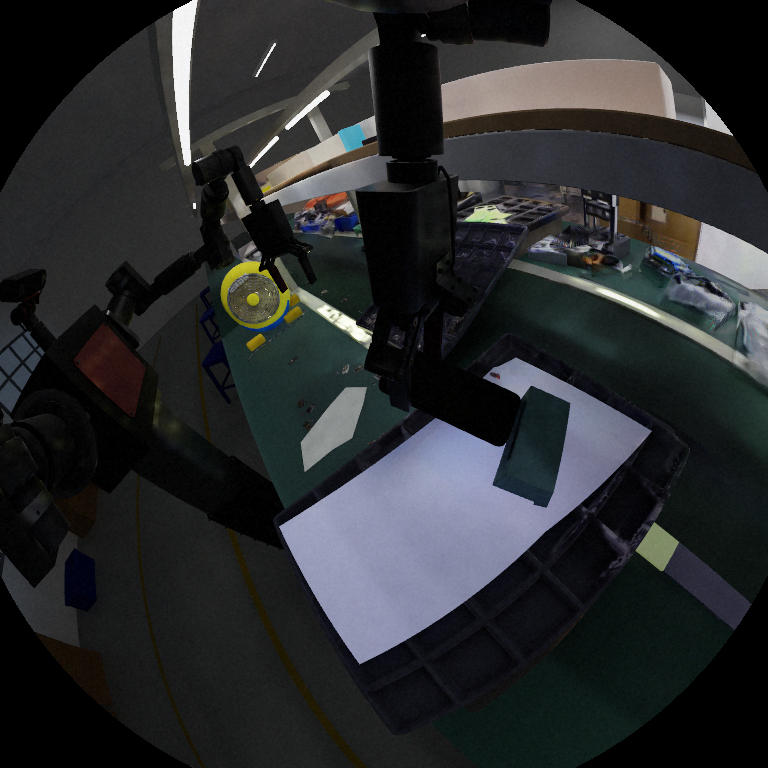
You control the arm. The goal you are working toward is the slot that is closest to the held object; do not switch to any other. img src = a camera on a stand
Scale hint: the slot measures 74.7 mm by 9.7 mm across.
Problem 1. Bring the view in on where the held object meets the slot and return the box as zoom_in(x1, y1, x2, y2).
zoom_in(380, 320, 560, 500)
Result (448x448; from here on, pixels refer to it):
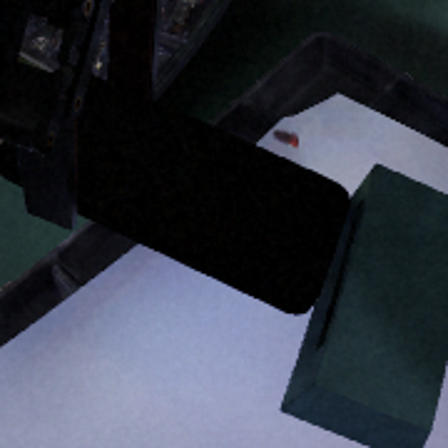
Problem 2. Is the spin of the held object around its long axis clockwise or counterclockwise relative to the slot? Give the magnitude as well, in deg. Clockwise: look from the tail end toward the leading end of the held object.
7.0° counterclockwise
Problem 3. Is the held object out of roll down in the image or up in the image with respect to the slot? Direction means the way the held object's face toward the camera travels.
up
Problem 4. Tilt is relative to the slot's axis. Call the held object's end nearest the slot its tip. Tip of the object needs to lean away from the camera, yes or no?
Yes
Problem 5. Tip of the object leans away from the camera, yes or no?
No
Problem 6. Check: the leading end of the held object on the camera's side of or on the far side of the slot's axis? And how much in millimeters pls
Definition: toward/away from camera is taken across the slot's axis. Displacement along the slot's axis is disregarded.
Unclear from this view: probably between 7.0 mm to the far side and 28.0 mm to the far side. A closer look or another angle would help.
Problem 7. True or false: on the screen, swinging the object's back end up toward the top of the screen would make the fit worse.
True
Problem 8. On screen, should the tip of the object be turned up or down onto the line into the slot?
up
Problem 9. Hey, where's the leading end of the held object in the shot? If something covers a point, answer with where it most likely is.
(334, 252)
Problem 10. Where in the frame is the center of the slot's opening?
(341, 271)
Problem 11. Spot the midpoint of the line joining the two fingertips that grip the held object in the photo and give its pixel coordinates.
(94, 163)
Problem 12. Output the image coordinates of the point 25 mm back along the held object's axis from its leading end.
(284, 229)
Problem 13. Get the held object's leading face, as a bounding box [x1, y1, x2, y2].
[310, 196, 353, 314]
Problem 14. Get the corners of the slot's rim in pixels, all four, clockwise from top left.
(363, 197), (323, 344), (314, 352), (355, 207)
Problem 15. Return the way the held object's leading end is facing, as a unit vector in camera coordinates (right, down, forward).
[0.86, 0.40, -0.32]
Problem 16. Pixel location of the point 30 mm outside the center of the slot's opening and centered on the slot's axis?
(279, 245)
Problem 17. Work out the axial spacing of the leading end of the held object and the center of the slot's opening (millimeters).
4.2
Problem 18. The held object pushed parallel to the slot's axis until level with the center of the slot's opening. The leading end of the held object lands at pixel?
(342, 255)
